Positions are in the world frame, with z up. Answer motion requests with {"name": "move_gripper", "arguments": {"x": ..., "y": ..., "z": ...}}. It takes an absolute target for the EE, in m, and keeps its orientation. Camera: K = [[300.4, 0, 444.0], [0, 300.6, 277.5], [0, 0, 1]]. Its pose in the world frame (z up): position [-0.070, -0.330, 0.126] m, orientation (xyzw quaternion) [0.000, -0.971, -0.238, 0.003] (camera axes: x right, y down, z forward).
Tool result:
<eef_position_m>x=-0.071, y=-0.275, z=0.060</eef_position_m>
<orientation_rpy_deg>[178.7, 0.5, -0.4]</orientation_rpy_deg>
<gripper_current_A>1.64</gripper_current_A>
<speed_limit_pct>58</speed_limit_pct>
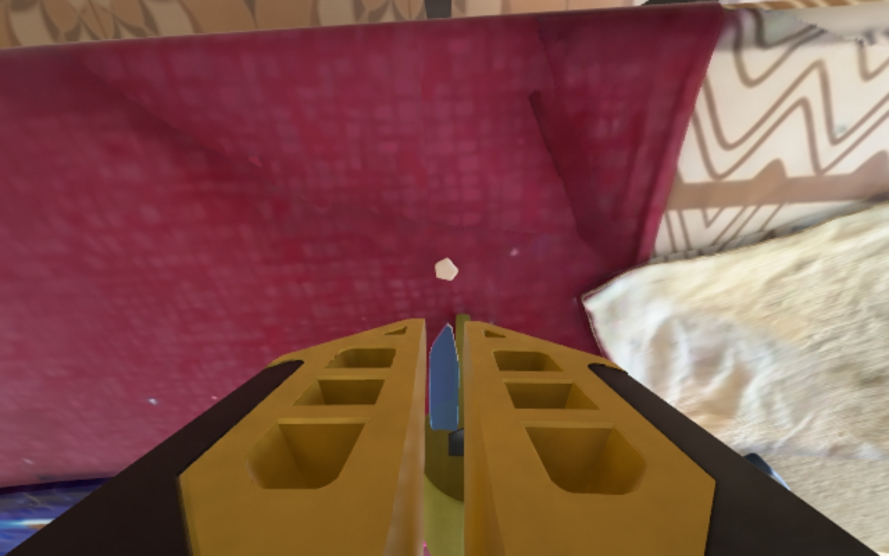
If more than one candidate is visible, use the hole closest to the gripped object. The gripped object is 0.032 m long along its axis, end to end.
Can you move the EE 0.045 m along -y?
{"name": "move_gripper", "arguments": {"x": -0.071, "y": -0.320, "z": 0.060}}
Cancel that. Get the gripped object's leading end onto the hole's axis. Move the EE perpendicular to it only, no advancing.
{"name": "move_gripper", "arguments": {"x": -0.079, "y": -0.275, "z": 0.061}}
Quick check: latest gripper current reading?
1.64 A
